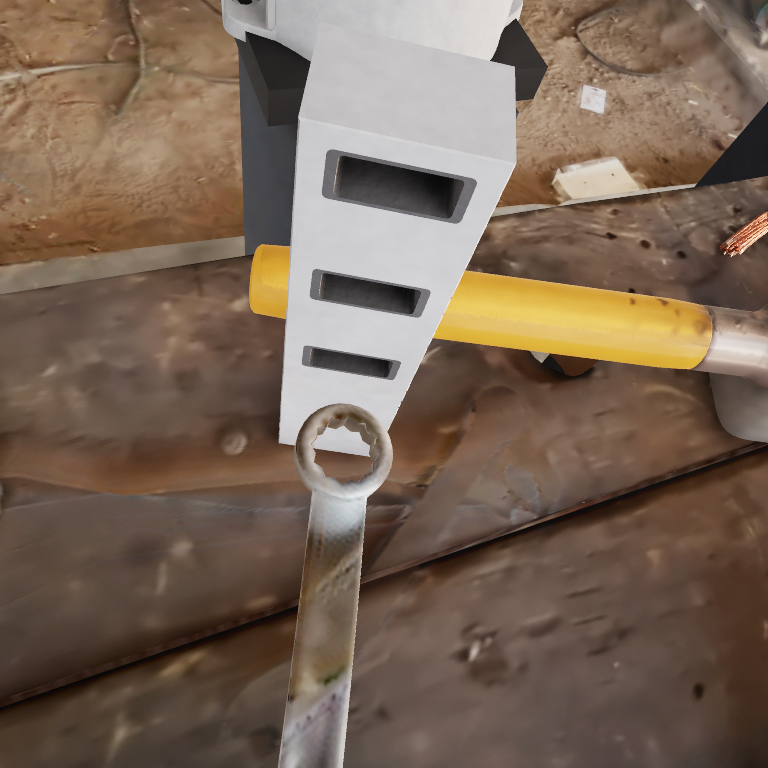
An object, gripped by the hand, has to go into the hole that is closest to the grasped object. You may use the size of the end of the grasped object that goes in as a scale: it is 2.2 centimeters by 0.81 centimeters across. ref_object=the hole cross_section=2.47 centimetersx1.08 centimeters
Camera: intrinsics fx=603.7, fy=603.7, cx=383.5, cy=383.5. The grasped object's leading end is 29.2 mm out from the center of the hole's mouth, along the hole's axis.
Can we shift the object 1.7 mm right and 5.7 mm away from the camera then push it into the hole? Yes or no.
No. That move goes the wrong way. Swing the object's back end 5 deg towards the camera, pivoting on its leading end. Roll it 3 deg counterclockwise, as seen from its back end. Shift the object 1.7 mm right and 5.7 mm towards the camera. Then guide it straight in.
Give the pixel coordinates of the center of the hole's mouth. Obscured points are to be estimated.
[369, 294]
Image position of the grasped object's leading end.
[347, 408]
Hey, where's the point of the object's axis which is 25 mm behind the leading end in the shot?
[333, 514]
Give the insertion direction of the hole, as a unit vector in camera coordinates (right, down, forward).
[0.09, -0.88, 0.46]
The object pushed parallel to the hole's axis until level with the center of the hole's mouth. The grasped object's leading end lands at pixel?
[360, 306]
